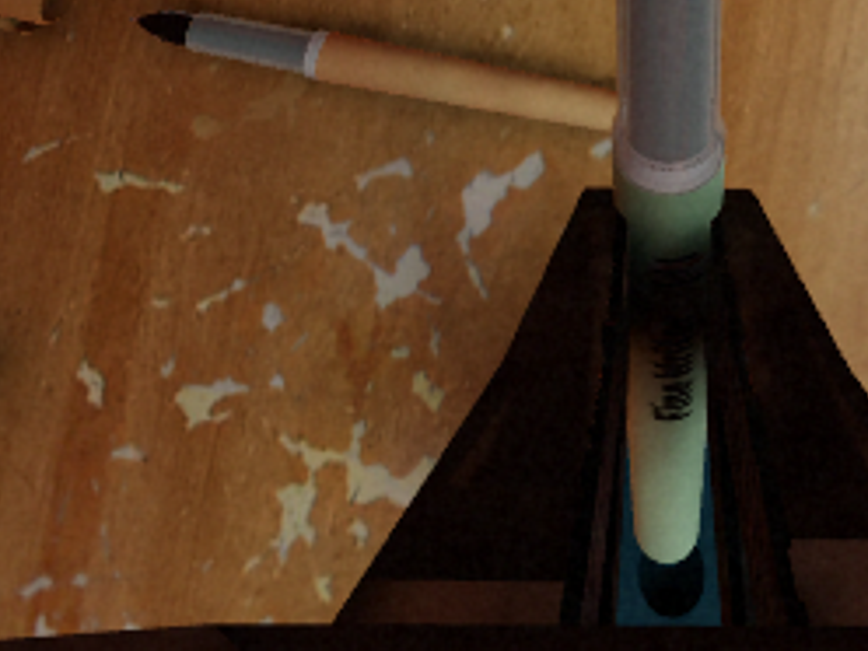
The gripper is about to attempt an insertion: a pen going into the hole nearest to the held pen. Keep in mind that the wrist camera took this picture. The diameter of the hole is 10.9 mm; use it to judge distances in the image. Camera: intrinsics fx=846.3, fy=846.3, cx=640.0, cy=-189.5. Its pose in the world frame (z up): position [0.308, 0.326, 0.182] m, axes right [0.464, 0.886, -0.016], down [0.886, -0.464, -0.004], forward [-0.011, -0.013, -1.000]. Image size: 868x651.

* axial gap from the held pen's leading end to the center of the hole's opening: 24.9 mm
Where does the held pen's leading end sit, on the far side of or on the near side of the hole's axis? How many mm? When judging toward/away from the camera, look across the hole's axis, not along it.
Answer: 2.0 mm to the near side
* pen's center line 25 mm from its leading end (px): (666, 433)
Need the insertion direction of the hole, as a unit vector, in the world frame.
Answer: [0.75, -0.39, -0.53]
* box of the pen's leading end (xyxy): [634, 488, 698, 567]
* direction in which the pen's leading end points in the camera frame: [0.01, 0.89, 0.46]
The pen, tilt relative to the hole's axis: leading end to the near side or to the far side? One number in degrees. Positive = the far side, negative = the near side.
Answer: -4.4
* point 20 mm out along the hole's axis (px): (672, 523)
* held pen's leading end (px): (666, 526)
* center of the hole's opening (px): (671, 573)
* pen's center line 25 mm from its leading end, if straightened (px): (666, 449)
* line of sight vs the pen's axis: 22.1°
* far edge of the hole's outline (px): (671, 531)
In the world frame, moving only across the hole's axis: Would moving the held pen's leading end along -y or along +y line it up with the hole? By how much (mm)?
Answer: 1.3 mm +y
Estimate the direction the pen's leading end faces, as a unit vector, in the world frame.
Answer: [0.78, -0.41, -0.47]
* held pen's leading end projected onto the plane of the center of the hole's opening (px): (666, 588)
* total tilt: 4.4°
